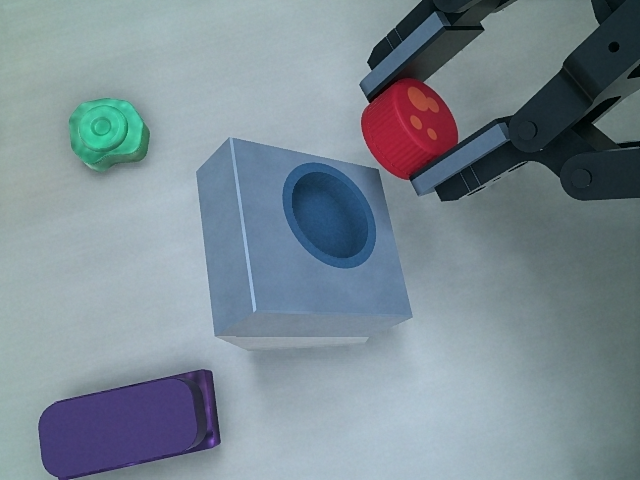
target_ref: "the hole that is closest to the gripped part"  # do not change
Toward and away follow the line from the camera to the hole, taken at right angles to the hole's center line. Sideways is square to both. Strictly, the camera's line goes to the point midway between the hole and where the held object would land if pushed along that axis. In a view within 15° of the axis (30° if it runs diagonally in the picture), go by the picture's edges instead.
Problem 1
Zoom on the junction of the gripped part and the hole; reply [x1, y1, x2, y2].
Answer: [220, 40, 480, 300]
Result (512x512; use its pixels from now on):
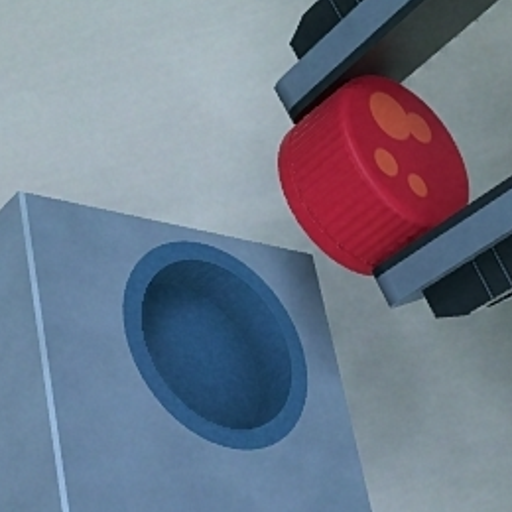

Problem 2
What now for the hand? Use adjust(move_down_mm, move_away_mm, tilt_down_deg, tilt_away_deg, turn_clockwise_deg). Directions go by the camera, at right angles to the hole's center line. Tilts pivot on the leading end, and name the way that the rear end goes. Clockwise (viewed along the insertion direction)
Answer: adjust(7.2, -16.3, 0, -1, 0)

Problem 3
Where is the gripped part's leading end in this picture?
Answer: (344, 199)

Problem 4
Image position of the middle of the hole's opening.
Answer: (219, 342)

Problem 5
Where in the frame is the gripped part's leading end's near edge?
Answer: (301, 229)

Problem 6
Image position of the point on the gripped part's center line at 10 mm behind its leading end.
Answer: (385, 167)

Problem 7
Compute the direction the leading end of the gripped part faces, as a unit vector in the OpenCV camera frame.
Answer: [-0.59, 0.40, 0.70]

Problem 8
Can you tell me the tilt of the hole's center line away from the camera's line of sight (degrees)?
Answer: 47

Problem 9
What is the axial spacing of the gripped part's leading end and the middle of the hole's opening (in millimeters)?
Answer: 27.3

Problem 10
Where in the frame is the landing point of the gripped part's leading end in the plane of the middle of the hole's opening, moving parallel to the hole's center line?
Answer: (244, 274)

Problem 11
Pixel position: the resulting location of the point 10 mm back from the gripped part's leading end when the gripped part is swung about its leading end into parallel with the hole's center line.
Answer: (385, 168)
